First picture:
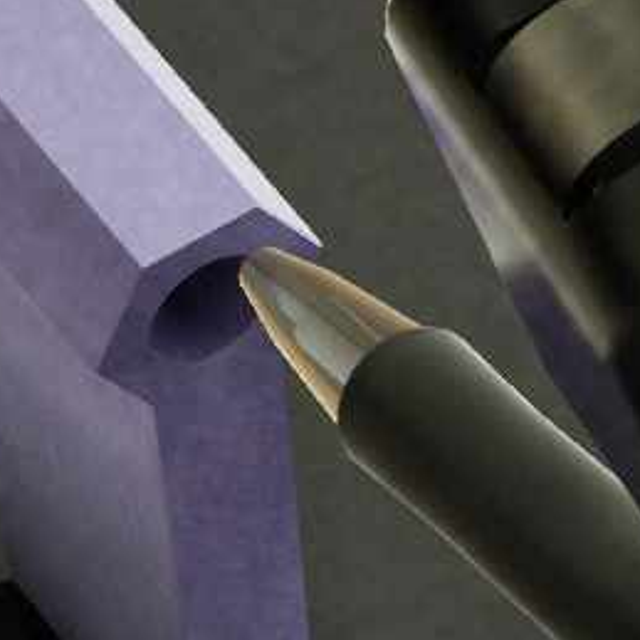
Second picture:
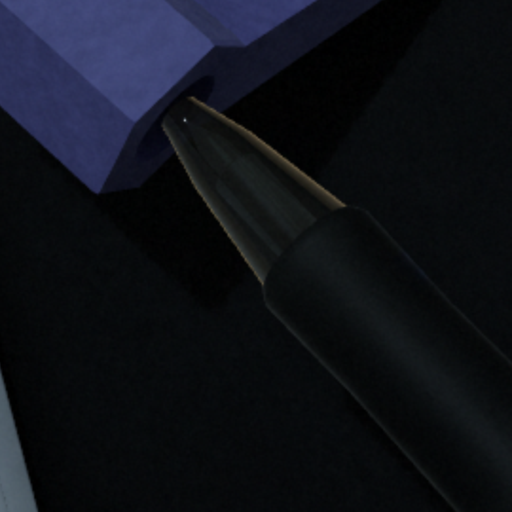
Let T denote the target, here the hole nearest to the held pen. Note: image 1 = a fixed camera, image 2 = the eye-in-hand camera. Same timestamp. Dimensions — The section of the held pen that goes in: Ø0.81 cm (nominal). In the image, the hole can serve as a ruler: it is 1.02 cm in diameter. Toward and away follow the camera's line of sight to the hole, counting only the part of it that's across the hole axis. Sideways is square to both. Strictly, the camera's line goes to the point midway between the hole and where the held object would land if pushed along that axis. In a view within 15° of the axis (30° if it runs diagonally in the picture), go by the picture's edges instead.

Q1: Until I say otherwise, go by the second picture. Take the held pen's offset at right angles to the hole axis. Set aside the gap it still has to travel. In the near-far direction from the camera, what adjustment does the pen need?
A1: Move it farther from the camera.
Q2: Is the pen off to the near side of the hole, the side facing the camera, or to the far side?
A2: near
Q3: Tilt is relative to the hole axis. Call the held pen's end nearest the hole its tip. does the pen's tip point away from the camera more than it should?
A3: yes
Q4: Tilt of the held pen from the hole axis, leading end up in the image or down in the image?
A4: up
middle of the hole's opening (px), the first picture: (209, 309)
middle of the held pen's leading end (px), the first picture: (259, 268)
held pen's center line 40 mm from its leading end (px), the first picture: (594, 560)
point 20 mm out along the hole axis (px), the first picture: (362, 491)
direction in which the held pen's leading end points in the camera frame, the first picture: [-0.60, -0.52, 0.60]
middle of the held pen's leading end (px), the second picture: (178, 112)
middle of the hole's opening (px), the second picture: (175, 119)
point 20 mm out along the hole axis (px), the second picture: (345, 272)
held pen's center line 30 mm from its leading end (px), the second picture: (422, 364)
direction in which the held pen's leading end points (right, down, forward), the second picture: [-0.61, -0.65, 0.45]
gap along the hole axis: 0.1 cm
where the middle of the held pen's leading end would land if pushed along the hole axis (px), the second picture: (169, 104)
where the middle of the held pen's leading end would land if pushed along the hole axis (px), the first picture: (251, 258)
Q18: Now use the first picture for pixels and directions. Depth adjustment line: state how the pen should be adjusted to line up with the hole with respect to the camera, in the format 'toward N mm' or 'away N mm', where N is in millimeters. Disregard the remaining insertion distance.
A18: away 2 mm
